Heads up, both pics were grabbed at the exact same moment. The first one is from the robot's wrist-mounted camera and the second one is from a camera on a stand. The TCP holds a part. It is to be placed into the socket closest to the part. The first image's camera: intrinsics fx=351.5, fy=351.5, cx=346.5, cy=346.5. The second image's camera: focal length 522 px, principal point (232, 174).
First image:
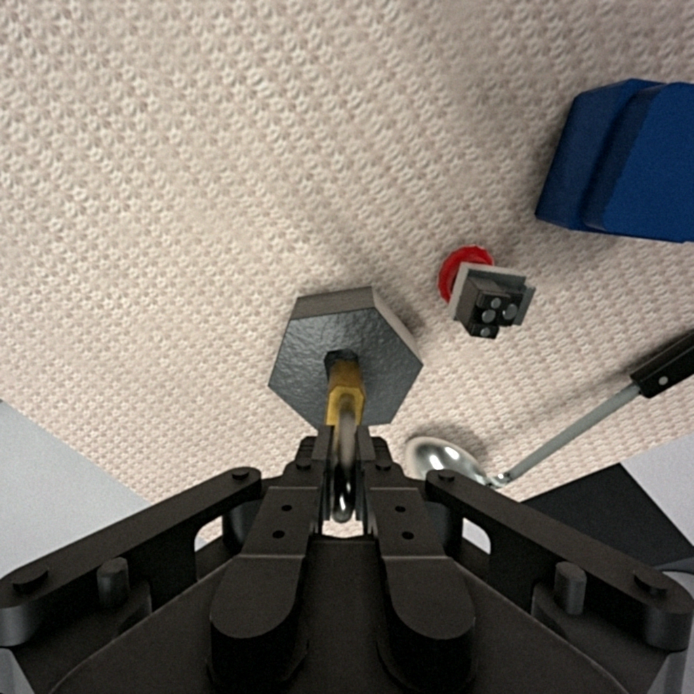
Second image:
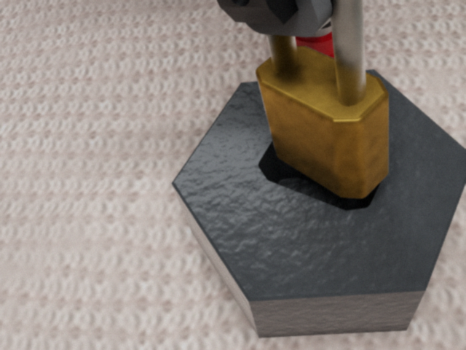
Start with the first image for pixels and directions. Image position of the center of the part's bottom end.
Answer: (344, 388)
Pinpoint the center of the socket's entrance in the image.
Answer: (344, 376)
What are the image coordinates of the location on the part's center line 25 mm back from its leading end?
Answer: (344, 410)
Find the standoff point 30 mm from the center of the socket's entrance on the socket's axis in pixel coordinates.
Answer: (343, 408)
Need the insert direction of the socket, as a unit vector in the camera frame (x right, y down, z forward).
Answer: [0.01, -0.48, 0.88]
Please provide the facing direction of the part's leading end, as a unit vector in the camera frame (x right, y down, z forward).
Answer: [-0.01, -0.35, 0.94]
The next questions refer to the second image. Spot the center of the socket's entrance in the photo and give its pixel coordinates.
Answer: (319, 169)
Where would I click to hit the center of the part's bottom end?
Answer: (328, 158)
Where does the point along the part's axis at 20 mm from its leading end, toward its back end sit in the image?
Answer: (322, 111)
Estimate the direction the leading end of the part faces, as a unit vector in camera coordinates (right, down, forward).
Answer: [0.22, 0.62, 0.75]
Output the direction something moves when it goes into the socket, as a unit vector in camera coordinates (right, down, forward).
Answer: [0.13, 0.55, 0.83]
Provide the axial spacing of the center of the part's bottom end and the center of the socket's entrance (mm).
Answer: 8.1
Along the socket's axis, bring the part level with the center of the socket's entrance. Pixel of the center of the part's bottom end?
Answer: (327, 173)
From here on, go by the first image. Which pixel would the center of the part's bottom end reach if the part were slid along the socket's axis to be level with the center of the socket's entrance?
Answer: (344, 380)
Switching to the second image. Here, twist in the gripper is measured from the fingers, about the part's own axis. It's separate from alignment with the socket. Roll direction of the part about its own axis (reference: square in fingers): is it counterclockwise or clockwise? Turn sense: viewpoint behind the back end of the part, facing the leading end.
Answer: Clockwise
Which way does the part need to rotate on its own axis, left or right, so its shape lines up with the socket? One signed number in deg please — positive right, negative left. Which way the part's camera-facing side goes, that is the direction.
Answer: 17
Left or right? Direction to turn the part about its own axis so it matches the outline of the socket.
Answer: Right
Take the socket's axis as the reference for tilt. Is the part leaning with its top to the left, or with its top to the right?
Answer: Top to the left
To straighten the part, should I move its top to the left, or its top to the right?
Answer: Top to the right
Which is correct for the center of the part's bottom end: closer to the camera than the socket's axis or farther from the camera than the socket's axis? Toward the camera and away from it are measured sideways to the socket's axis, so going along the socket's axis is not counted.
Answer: Closer
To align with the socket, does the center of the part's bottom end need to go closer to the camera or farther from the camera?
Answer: Farther
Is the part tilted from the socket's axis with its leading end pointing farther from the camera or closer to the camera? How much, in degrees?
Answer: 5 degrees closer
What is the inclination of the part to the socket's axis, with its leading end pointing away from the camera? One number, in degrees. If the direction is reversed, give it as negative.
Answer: -5
